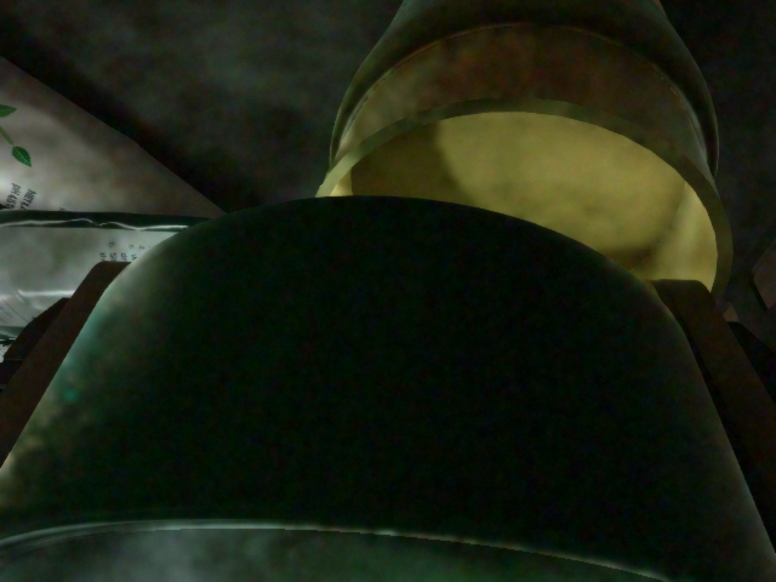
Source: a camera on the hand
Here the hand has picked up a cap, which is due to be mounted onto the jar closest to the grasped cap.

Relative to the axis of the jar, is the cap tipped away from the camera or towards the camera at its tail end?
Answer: Towards

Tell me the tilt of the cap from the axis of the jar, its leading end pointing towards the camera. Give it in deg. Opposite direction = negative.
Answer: -3.2

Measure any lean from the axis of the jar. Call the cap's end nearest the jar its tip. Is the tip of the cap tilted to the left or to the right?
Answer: The tip is tilted to the left.

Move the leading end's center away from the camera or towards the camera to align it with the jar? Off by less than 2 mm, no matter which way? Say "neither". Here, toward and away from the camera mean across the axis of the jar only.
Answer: neither
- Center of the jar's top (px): [495, 288]
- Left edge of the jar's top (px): [304, 258]
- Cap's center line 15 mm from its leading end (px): [374, 564]
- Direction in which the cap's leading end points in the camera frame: [0.06, -0.71, 0.70]
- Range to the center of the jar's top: 7.8 cm
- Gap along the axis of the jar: 26.6 mm
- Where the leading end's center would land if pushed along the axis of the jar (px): [420, 275]
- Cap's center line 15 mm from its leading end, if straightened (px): [352, 563]
